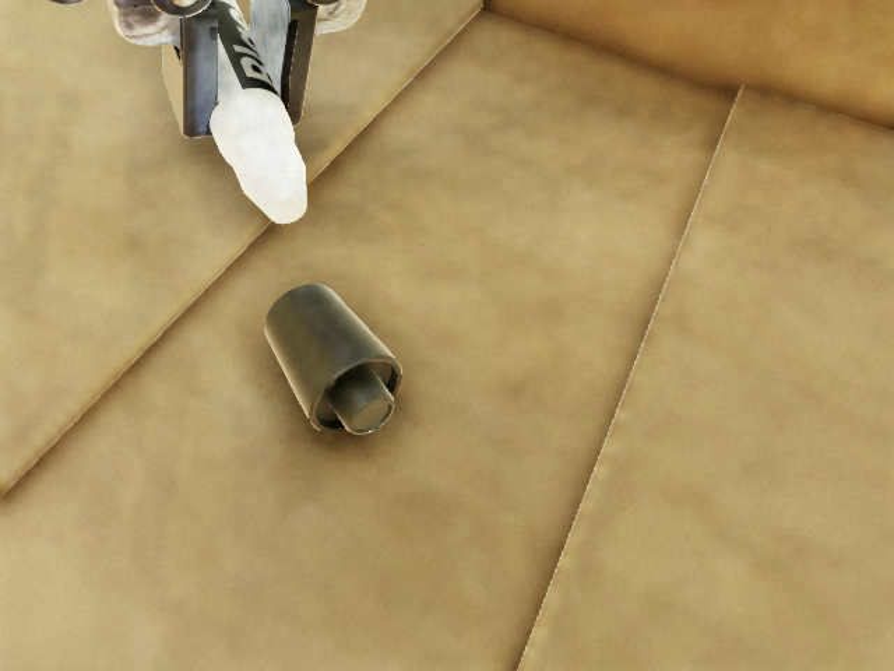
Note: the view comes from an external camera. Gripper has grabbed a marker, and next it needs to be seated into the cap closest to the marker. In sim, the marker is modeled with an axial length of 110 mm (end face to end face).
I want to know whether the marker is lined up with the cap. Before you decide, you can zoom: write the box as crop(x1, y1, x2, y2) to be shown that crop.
crop(120, 0, 490, 370)
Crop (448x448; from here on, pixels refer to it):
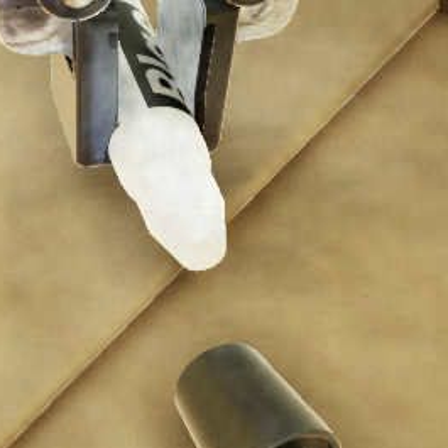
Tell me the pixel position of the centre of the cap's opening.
[217, 380]
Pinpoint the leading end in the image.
[203, 254]
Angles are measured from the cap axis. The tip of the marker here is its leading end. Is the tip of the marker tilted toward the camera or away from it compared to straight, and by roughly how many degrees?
Away from the camera, 5°
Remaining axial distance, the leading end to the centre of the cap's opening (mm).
26.1 mm
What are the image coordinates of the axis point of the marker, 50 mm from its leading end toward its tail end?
[121, 69]
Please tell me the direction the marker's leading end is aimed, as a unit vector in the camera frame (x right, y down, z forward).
[0.41, 0.79, -0.45]
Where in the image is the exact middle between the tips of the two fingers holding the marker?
[134, 122]
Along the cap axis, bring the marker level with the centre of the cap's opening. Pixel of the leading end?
[276, 349]
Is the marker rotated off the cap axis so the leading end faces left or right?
left
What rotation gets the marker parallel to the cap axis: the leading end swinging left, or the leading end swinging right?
right
